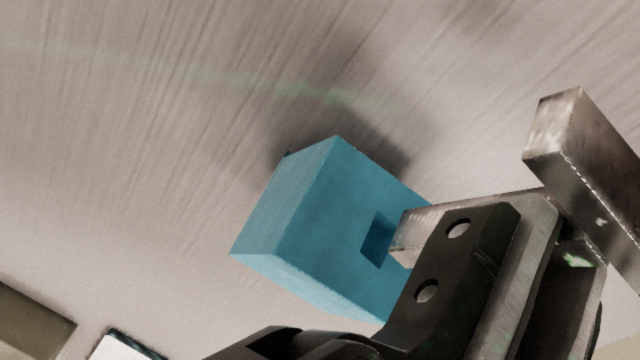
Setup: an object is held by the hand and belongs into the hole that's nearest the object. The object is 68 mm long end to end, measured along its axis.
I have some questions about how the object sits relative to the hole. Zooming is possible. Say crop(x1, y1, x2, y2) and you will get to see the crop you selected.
crop(300, 160, 450, 310)
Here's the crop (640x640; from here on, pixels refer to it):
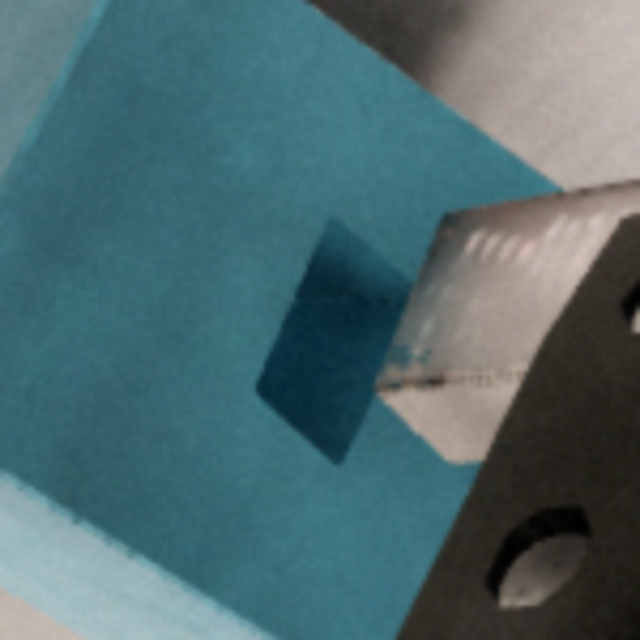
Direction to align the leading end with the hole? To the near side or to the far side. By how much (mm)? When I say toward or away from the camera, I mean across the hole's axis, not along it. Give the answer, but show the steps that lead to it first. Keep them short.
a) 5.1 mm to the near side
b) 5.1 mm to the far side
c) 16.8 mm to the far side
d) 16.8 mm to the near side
Leading end at (444, 337), hole at (335, 340)
Gap along the axis ≈ 21.6 mm
Pushed straight in, it lands at (276, 344)
Its miss has a component of 59.2 px to the near side
Scale that way ≈ 11.7 px/mm
Offset = 59.2 / 11.7 = 5.1 mm
Final answer: b
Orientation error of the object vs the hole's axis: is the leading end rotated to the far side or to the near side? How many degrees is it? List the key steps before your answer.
Leading end at (444, 337)
10 mm back along its center line: (547, 329)
If it were straight, that would be at (537, 333)
The difference has a component of 10.3 px to the far side
At about 13.4 px/mm, that's 10.3 / 13.4 = 0.8 mm
Its rear end leans asin(0.8 / 10) = 5° that way, so its leading end points to the near side
Final answer: Near side, 5°
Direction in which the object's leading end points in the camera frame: [-0.50, 0.14, 0.86]
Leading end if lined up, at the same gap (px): (508, 332)
